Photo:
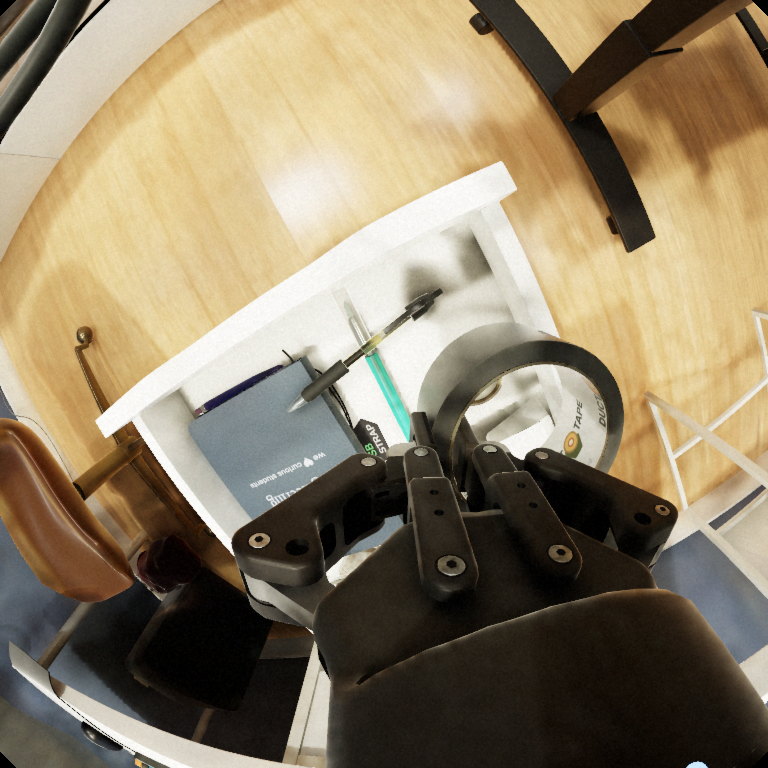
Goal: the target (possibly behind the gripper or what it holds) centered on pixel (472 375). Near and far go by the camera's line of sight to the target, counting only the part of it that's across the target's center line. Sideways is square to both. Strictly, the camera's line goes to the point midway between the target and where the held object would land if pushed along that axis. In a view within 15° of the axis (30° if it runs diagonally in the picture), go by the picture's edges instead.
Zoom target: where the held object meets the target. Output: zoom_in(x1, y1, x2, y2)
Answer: zoom_in(300, 250, 590, 540)
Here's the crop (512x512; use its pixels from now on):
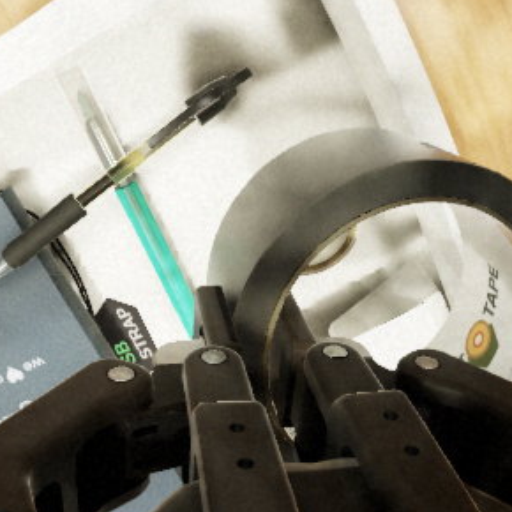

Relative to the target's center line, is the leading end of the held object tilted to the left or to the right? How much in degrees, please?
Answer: Left, 6 deg

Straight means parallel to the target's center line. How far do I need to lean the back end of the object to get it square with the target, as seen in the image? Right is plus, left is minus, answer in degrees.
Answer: -6°

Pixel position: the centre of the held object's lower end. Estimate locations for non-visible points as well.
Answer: [356, 278]

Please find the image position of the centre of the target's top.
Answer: [304, 221]

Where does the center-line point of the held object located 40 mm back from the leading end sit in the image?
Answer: [402, 334]

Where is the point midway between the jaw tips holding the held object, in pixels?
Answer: [238, 317]

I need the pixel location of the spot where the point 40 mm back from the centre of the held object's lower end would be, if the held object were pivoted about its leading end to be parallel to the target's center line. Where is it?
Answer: [387, 338]

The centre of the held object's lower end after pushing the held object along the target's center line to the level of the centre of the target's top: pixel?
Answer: [324, 217]
